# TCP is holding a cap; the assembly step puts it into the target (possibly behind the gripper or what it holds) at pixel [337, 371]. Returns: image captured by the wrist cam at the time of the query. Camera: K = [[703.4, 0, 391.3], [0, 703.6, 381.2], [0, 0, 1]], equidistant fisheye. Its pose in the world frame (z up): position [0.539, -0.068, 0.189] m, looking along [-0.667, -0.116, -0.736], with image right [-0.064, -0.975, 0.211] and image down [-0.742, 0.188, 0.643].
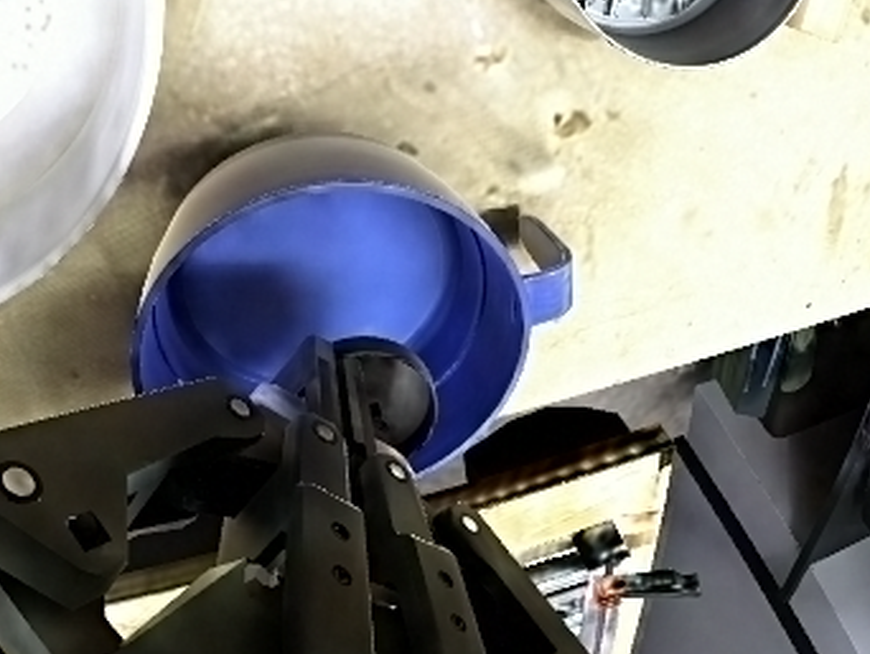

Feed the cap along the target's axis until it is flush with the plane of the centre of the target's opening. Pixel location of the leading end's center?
(356, 382)
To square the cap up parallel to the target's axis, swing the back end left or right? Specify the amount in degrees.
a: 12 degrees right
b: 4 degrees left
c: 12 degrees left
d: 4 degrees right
d
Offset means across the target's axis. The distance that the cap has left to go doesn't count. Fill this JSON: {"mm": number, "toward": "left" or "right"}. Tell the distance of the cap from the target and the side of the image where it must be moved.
{"mm": 4, "toward": "left"}
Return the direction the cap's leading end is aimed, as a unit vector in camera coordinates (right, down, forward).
[-0.12, -0.56, 0.82]
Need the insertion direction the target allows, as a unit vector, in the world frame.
[0.00, 0.00, -1.00]
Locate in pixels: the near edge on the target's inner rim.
(292, 198)
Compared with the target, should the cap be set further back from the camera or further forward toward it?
Further forward
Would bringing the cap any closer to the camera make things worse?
No
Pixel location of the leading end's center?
(360, 398)
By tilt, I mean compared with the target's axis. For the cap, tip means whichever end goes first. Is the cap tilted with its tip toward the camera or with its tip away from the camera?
It's tilted 7° with its tip away from the camera.
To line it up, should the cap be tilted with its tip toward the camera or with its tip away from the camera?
Tilt it 7° with its tip toward the camera.
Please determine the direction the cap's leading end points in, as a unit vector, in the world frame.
[-0.12, -0.08, -0.99]
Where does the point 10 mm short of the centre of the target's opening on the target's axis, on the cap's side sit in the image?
(343, 396)
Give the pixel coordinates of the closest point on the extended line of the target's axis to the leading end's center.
(341, 387)
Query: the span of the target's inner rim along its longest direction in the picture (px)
387 px
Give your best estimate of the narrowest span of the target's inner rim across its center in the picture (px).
302 px
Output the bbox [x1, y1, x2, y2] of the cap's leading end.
[287, 334, 433, 454]
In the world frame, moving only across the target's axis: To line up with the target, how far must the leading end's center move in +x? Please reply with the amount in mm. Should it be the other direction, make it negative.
5
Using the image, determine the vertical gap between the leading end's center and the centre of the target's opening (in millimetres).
6 mm
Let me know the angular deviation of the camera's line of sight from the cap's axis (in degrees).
36 degrees
